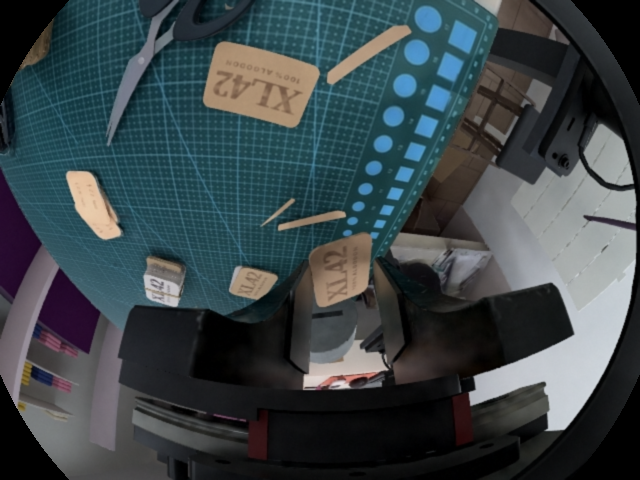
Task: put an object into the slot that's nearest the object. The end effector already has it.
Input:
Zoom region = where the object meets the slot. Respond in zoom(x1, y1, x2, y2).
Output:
zoom(240, 180, 430, 370)
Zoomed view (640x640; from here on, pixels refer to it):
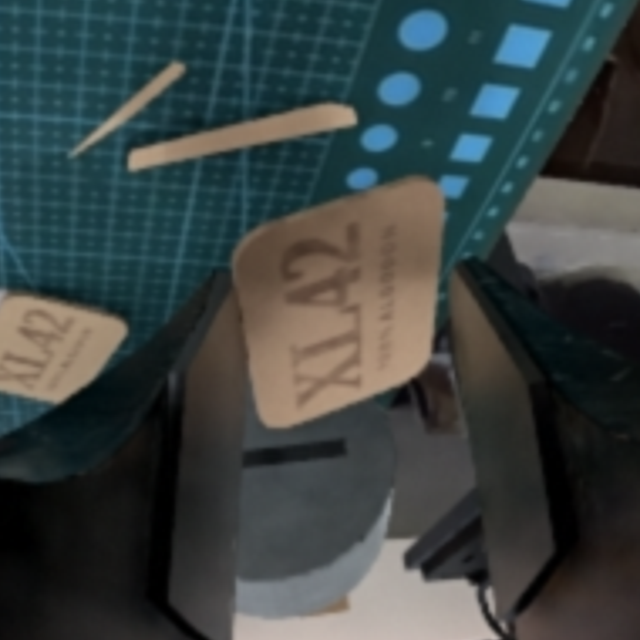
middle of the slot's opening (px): (264, 456)
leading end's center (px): (346, 401)
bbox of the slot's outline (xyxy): [182, 438, 349, 473]
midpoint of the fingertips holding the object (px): (341, 260)
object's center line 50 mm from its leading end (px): (342, 240)
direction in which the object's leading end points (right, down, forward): [0.09, 0.74, 0.66]
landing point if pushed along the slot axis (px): (346, 463)
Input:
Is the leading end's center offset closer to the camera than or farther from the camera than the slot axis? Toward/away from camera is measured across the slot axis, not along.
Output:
closer
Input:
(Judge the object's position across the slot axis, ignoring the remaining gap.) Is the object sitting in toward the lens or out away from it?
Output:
in
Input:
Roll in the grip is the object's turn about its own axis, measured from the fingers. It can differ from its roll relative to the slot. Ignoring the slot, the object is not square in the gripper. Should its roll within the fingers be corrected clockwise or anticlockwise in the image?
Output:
Clockwise
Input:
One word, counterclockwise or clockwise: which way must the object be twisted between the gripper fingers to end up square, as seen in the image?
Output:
clockwise
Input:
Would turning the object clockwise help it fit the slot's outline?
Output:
Yes.
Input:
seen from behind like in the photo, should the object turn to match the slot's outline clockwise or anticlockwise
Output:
clockwise
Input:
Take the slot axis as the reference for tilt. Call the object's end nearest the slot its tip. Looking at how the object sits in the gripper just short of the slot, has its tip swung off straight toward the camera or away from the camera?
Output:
Its tip has swung 7° toward the camera.
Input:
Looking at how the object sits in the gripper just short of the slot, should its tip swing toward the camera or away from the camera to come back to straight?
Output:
Its tip should swing 7° away from the camera.
